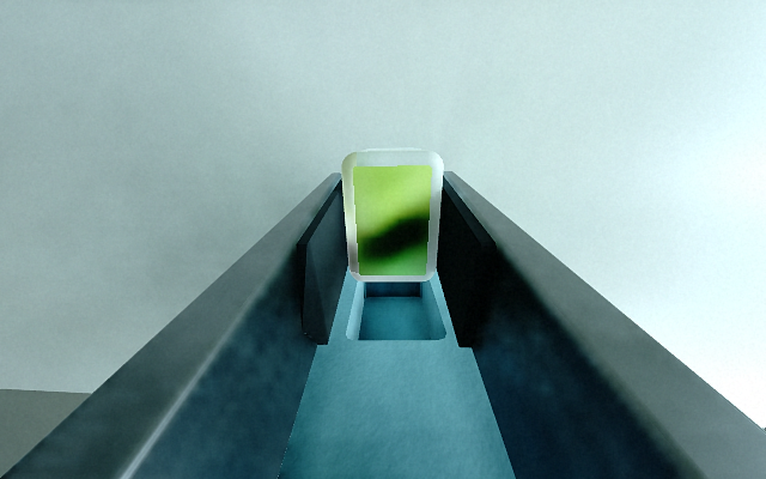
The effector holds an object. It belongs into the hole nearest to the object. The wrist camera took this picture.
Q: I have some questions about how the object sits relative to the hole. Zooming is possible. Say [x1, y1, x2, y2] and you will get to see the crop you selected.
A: [200, 120, 510, 430]
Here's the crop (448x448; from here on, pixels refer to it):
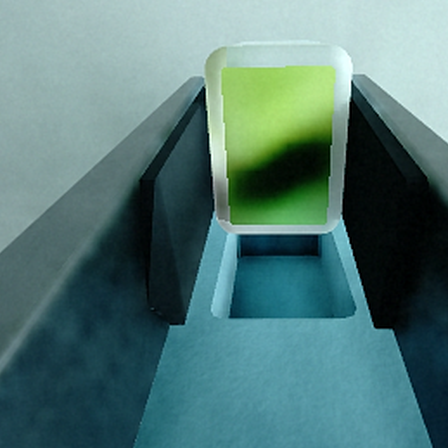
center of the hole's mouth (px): x=280, y=243
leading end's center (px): x=277, y=188
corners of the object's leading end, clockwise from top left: x=242, y=158, x=311, y=157, x=335, y=237, x=221, y=237
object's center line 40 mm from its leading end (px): x=276, y=56
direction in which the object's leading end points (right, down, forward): [0.02, 0.93, 0.37]
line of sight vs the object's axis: 66 degrees
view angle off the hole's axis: 58 degrees
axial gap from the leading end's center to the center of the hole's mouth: 17 mm
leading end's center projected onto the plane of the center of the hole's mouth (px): x=277, y=234
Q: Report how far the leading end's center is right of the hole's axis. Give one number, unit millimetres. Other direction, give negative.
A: -1
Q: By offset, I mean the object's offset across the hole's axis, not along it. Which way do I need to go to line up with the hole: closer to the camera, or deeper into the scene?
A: Closer to the camera.
